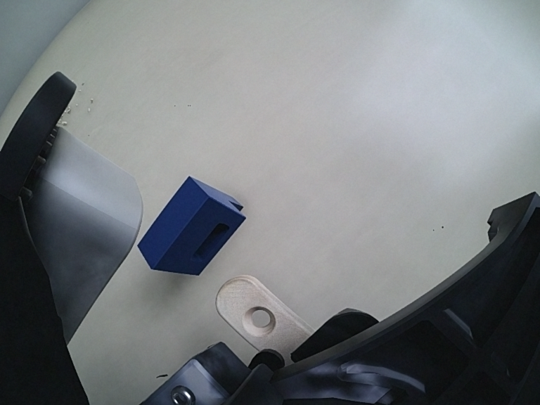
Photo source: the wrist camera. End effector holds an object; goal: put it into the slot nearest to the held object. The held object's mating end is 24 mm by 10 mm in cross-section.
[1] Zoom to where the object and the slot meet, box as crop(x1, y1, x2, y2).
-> crop(160, 210, 340, 390)
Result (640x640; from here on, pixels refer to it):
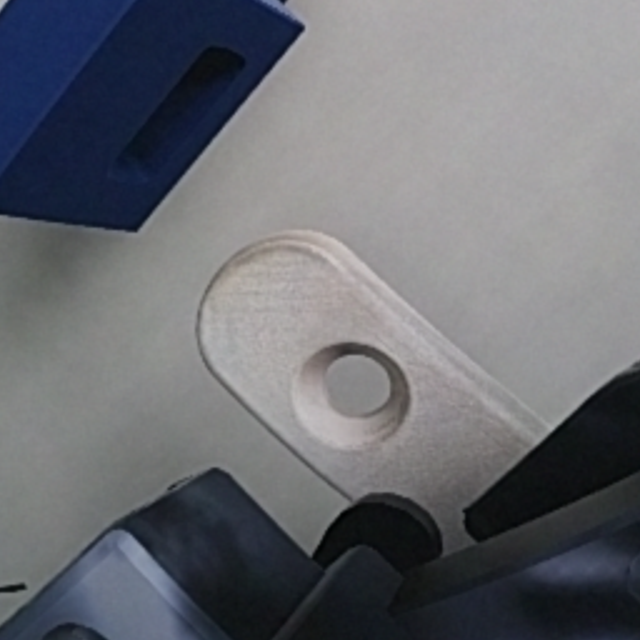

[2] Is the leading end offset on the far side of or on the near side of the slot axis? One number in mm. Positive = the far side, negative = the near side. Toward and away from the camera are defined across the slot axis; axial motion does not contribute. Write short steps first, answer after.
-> Leading end at [227, 260], slot at [176, 118]
Gap along the axis ≈ 20.9 mm
Pushed straight in, it lands at [137, 154]
Its miss has a component of 2.7 px to the far side
Scale that way ≈ 3.65 px/mm
Offset = 2.7 / 3.65 = 0.7 mm
Answer: 0.7

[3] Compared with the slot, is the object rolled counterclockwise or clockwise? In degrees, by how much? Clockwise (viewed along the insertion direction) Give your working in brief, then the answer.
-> Across its leading end, its midline runs from [197, 292] to [259, 228]
Matched to the slot, that would run from [197, 292] to [258, 228]
So it's rolled about 1° clockwise
Answer: clockwise, 1 degree

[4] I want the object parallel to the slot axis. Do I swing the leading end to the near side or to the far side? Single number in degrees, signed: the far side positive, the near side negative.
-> 18
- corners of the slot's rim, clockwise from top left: [211, 41], [250, 59], [146, 186], [100, 178]
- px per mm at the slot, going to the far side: 3.7
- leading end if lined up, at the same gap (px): [269, 221]
